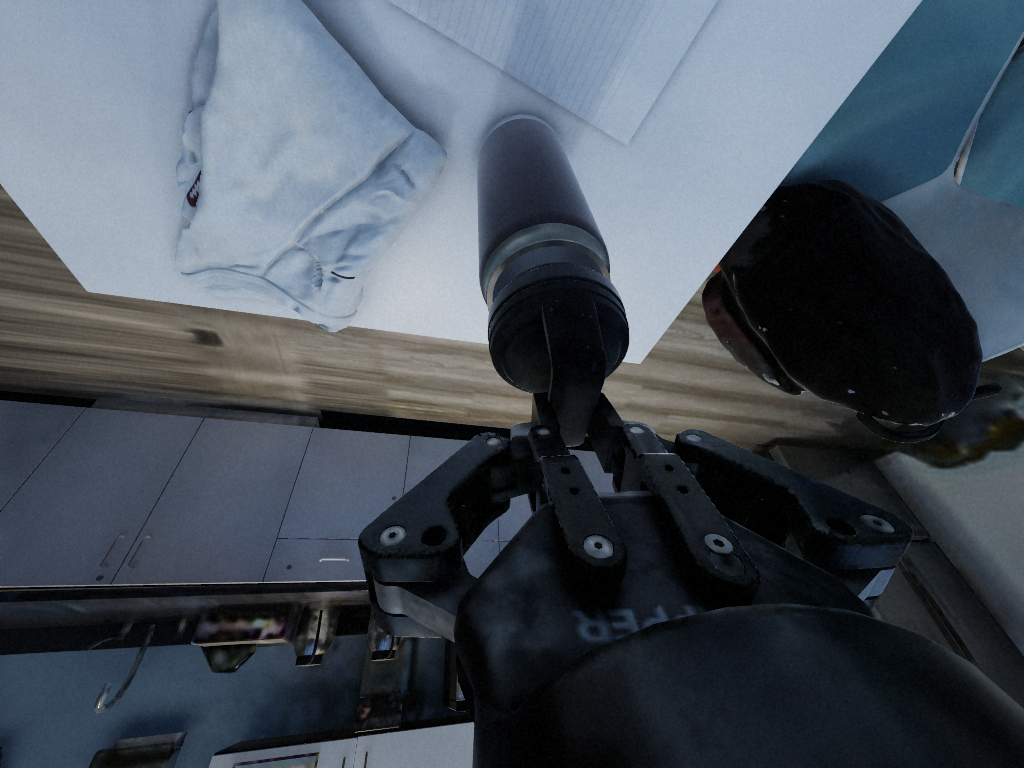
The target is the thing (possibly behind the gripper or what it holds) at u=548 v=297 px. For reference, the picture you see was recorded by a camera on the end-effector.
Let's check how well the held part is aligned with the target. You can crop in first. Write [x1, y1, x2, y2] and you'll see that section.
[430, 160, 700, 430]
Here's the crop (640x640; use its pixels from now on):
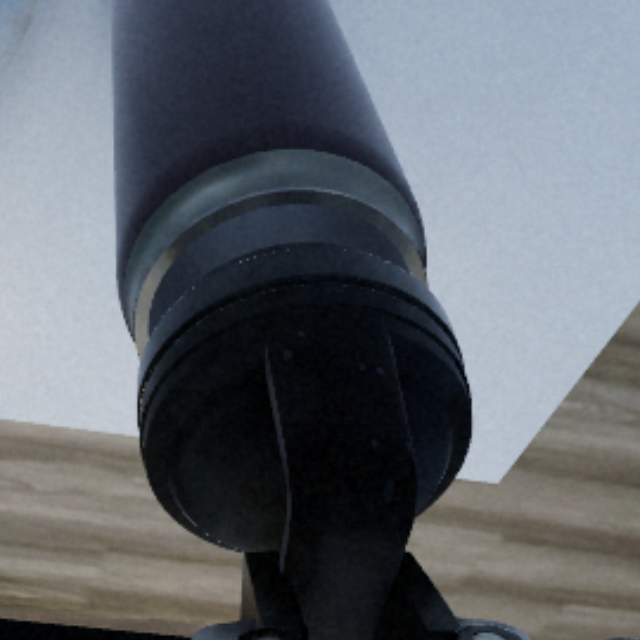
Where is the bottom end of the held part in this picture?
[291, 366]
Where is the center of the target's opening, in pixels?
[280, 327]
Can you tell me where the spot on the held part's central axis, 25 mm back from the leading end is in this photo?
[303, 436]
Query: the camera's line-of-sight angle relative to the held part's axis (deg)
41
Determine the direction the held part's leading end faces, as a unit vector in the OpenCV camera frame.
[-0.04, -0.78, 0.63]
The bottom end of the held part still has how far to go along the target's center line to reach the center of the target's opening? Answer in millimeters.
17.1 mm
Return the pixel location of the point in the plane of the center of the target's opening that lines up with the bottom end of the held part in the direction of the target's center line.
[282, 323]
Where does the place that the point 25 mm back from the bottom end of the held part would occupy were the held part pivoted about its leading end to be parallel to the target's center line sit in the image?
[306, 436]
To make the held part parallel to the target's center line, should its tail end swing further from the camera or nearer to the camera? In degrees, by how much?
1° further
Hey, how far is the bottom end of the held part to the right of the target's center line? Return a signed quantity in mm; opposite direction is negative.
0.7
